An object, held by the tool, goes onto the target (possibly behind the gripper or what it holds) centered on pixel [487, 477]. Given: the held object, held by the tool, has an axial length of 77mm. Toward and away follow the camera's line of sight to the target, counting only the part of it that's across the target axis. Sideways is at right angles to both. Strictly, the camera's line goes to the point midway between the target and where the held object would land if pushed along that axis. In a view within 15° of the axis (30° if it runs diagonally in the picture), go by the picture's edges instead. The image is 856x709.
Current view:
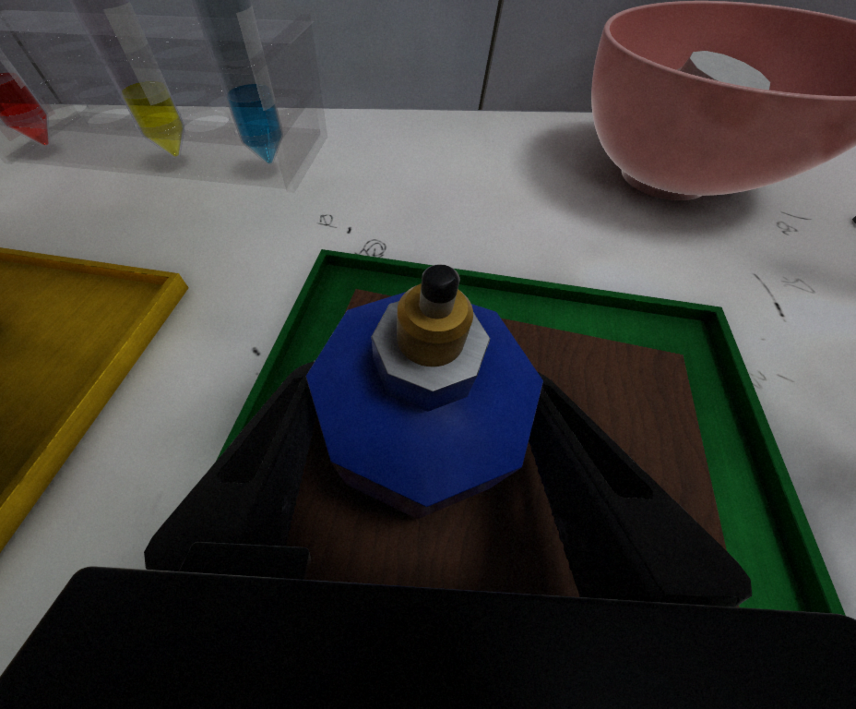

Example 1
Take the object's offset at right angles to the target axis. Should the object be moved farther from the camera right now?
No

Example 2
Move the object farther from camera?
No

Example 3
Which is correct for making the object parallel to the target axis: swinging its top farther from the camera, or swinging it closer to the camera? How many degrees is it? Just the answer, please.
3° farther

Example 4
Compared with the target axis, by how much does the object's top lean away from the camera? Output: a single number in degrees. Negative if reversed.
-3

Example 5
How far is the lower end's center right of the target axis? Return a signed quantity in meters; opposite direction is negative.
-0.0315

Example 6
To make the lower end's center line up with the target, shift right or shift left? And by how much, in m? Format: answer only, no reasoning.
0.0315 m right

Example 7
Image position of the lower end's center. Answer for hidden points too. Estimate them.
(416, 417)

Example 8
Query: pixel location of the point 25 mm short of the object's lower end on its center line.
(420, 390)

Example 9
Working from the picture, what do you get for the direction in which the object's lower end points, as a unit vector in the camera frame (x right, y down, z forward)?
[0.02, 0.50, 0.87]

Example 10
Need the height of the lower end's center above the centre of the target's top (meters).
0.0051

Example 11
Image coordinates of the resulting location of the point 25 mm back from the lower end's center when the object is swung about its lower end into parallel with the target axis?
(420, 386)

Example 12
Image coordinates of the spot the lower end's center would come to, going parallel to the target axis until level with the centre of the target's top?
(415, 423)

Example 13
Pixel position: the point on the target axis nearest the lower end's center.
(491, 473)
